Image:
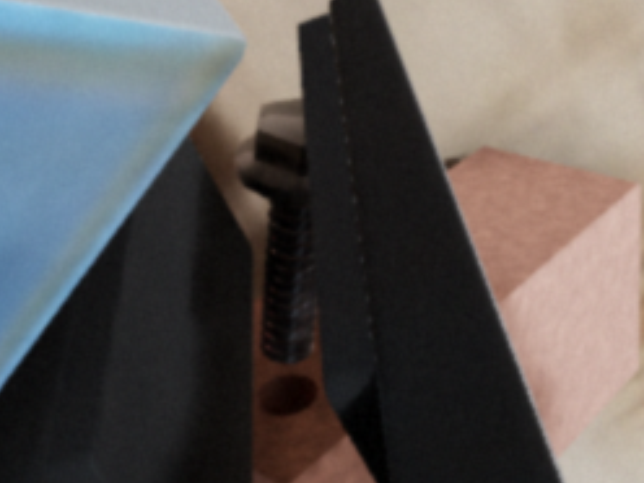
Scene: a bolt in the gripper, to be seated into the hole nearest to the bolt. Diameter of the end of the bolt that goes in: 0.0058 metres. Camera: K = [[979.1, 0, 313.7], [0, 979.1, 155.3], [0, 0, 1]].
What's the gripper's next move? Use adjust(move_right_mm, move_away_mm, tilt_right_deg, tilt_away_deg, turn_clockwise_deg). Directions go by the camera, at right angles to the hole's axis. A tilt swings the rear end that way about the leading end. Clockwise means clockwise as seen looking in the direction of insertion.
adjust(-0.7, -4.2, -11, 6, 0)

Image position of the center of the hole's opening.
[287, 394]

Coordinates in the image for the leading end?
[286, 351]

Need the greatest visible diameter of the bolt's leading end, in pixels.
54

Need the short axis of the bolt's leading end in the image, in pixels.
36

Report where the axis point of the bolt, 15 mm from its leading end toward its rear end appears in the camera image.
[295, 233]

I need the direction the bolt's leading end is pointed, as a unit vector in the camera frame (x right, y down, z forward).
[-0.08, 0.87, 0.49]

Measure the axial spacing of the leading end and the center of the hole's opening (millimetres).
2.3

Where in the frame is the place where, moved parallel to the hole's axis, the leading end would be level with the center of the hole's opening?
[289, 368]

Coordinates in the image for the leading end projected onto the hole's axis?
[283, 376]
